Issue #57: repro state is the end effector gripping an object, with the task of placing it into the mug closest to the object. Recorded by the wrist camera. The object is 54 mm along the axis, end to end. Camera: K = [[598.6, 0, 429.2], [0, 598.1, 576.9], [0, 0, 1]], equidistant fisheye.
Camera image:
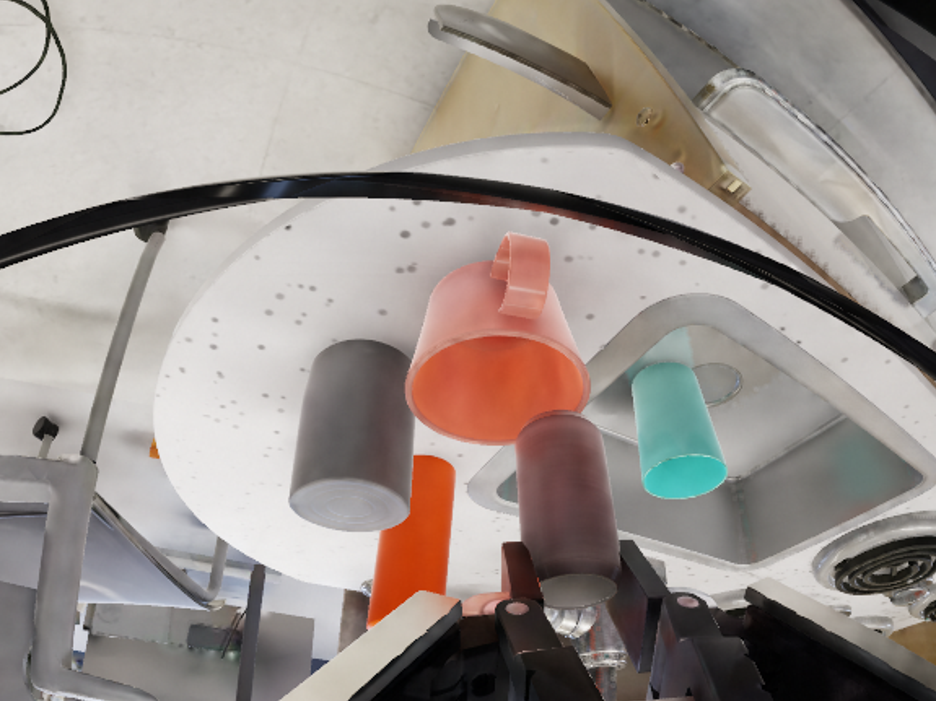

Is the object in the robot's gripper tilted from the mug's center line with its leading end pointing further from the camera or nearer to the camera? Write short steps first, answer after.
Leading end at [557, 434]
50 mm back along its center line: [572, 578]
If it were straight, that would be at [569, 585]
The difference has a component of 6.0 px nearer to the camera
At about 1.29 px/mm, that's 6.0 / 1.29 = 4.7 mm
Its back end leans asin(4.7 / 50) = 5° that way, so its leading end points further from the camera
Answer: Further
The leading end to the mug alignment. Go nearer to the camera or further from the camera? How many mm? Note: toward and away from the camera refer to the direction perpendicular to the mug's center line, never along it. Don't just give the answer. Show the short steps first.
Leading end at [557, 434], mug at [498, 395]
Gap along the axis ≈ 11.1 mm
Pushed straight in, it lands at [555, 406]
Its miss has a component of 14.1 px further from the camera
Scale that way ≈ 1.91 px/mm
Offset = 14.1 / 1.91 = 7.4 mm
Answer: Nearer, 7.4 mm
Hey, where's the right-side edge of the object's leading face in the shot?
[597, 432]
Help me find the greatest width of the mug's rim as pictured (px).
171 px
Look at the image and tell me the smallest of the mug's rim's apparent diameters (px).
106 px
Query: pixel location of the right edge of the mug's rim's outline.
[584, 391]
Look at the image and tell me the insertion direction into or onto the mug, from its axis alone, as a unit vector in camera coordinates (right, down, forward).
[0.03, -0.93, 0.36]
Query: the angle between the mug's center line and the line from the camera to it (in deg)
52°
